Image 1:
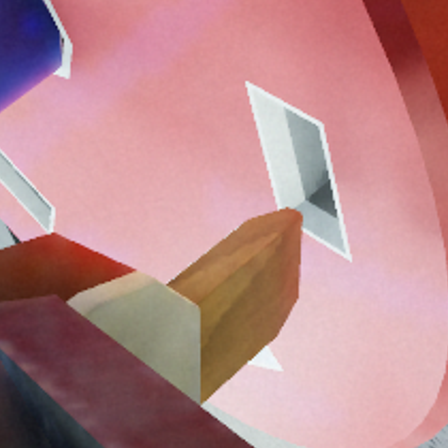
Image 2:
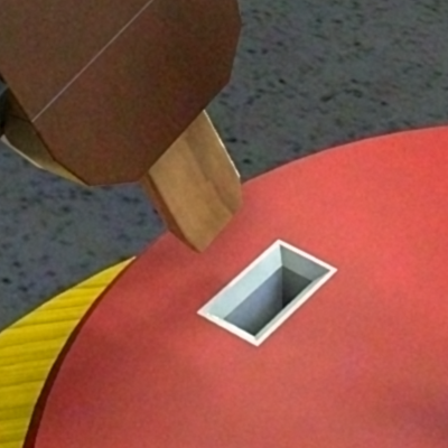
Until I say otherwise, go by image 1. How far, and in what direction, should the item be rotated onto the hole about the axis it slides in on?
3 degrees counterclockwise
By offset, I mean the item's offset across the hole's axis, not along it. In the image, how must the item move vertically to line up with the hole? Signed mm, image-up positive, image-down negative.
+4.1 mm
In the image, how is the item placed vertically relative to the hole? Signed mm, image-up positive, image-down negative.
-4.1 mm
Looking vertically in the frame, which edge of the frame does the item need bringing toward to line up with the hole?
The top edge
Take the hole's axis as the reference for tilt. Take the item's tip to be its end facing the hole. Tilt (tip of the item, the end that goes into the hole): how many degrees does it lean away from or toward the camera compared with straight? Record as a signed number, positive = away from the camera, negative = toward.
20°
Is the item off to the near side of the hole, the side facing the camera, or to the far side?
near
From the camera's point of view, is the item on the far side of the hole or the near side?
The near side
